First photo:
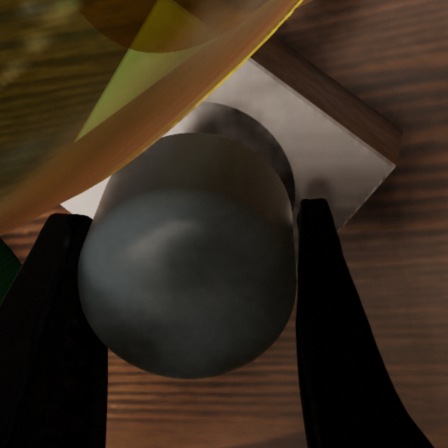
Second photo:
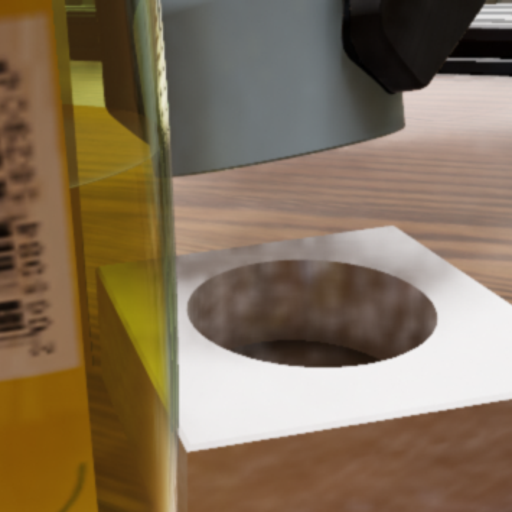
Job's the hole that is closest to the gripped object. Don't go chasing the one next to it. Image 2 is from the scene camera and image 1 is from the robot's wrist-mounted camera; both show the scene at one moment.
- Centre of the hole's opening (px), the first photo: (209, 185)
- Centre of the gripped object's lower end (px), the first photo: (196, 220)
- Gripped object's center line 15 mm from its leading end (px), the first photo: (188, 268)
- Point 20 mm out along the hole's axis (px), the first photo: (175, 225)
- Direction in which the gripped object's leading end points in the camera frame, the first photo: [0.04, -0.38, 0.93]
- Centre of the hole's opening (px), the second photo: (307, 307)
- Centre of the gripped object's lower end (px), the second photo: (274, 152)
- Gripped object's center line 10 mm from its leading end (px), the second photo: (265, 76)
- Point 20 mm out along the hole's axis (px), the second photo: (320, 177)
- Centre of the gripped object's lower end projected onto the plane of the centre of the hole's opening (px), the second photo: (264, 305)
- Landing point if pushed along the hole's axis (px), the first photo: (234, 172)

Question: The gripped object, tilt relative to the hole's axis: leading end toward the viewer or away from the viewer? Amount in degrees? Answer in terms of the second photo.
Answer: 12° toward

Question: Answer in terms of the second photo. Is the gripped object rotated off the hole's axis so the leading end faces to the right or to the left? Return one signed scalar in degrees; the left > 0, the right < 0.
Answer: -11

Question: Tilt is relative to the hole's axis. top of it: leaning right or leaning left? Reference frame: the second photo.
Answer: left
